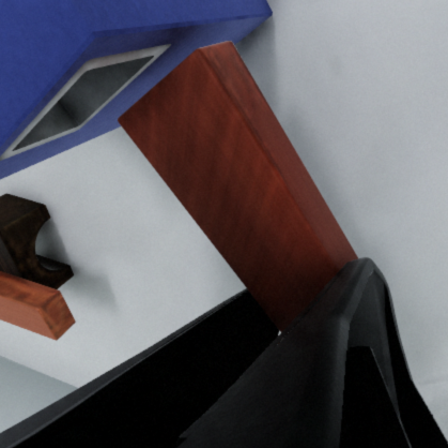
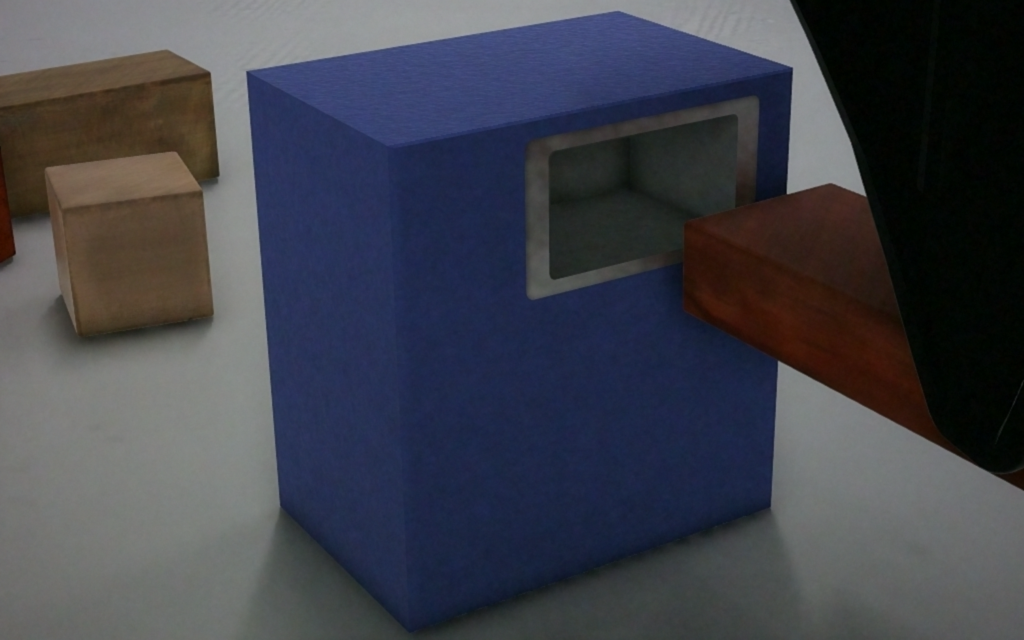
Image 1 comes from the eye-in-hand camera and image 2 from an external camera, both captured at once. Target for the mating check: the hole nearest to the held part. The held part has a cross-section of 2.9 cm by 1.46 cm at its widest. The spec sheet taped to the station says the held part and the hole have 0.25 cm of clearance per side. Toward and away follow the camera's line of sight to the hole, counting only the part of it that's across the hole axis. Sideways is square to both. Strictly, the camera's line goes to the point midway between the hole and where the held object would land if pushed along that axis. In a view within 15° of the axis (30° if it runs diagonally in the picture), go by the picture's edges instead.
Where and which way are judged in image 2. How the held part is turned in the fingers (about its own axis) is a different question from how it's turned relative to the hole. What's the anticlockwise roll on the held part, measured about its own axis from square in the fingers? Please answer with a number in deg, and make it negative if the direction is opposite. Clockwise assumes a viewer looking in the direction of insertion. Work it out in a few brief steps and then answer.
Across its leading end, its midline runs from (755, 289) to (758, 199)
Square in the fingers, that would run from (754, 289) to (758, 199)
So it's rolled about 1° anticlockwise
Answer: 1

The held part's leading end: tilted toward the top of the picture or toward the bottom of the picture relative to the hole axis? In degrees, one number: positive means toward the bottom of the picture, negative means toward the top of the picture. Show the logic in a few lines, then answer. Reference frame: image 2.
Leading end at (756, 245)
20 mm back along its center line: (846, 286)
If it were straight, that would be at (846, 286)
The difference has a component of 0.4 px toward the top of the picture
At about 7.03 px/mm, that's 0.4 / 7.03 = 0.1 mm
Its rear end leans asin(0.1 / 20) = 0° that way
Answer: 0

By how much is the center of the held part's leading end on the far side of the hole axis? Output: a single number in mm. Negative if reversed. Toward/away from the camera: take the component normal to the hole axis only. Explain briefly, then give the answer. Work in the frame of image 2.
Image 2: leading end at (756, 245), hole at (645, 195)
Image 1: leading end at (171, 80), hole at (82, 104)
Let g be the gap along the axis, d the offset away from image 2's camera, and s the offset downward in image 2
s ≈ -0.3 mm
In image 2 it looks 18.5 mm out along the axis: 0.65 g + 0.76 d = 18.5
In image 1 it looks 4.3 mm out along the axis: 0.98 g - 0.06 d + 0.2 s = 4.3
Solving: g = 5.6 mm, d = 19.5 mm
Answer: 19.5

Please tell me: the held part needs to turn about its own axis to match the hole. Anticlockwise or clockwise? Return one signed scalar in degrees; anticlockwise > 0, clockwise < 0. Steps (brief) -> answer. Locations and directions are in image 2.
Across its leading end, its midline runs from (755, 289) to (758, 199)
Matched to the hole, that would run from (754, 289) to (758, 199)
So it's rolled about 1° anticlockwise
Answer: -1

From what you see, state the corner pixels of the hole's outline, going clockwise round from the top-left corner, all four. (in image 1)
(86, 70), (155, 54), (79, 125), (10, 152)

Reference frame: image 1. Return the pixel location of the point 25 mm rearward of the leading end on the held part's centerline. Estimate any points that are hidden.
(235, 174)

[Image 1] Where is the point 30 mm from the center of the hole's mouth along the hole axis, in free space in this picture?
(168, 213)

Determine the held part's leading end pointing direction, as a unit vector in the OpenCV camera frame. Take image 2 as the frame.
[-0.53, -0.33, 0.78]

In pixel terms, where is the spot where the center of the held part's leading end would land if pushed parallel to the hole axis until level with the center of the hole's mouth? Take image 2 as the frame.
(733, 234)

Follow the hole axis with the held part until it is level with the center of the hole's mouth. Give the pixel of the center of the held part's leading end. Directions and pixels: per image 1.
(154, 55)

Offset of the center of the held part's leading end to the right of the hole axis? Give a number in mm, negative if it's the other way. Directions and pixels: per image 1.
19.0

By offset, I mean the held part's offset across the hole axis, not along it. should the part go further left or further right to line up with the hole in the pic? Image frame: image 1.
further left
